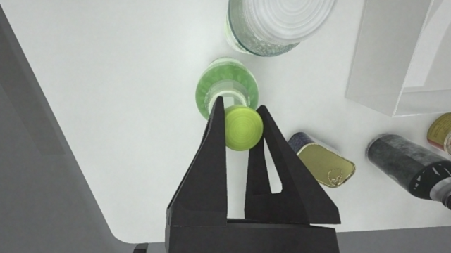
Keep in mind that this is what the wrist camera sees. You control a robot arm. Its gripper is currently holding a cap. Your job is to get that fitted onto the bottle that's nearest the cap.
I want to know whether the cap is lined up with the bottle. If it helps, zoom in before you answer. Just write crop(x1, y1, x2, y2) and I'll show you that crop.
crop(170, 60, 270, 160)
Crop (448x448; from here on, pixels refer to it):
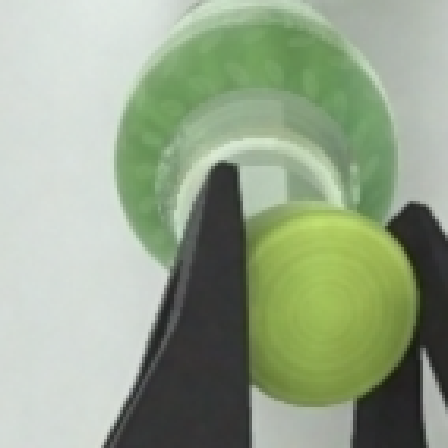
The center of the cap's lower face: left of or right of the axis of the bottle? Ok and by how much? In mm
Right, 5 mm
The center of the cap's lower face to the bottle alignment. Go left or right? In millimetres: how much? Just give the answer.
Left, 5 mm
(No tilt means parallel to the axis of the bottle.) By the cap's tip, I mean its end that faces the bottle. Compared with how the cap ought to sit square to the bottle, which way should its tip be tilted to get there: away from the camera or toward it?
Toward it
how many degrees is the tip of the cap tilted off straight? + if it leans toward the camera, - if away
-10°
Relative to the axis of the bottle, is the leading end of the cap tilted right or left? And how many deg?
Left, 13 degrees
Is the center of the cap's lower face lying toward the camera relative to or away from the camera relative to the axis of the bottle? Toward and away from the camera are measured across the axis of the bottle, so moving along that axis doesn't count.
Away
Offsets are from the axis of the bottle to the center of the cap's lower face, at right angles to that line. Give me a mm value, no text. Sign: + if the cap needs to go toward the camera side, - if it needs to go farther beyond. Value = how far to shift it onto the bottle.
6
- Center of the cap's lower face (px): [302, 296]
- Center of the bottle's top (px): [259, 241]
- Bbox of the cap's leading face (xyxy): [206, 199, 393, 388]
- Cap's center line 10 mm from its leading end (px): [321, 310]
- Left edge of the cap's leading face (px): [207, 315]
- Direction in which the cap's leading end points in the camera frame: [-0.21, -0.21, 0.95]
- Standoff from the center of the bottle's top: 10 mm
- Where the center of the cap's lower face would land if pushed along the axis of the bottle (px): [297, 271]
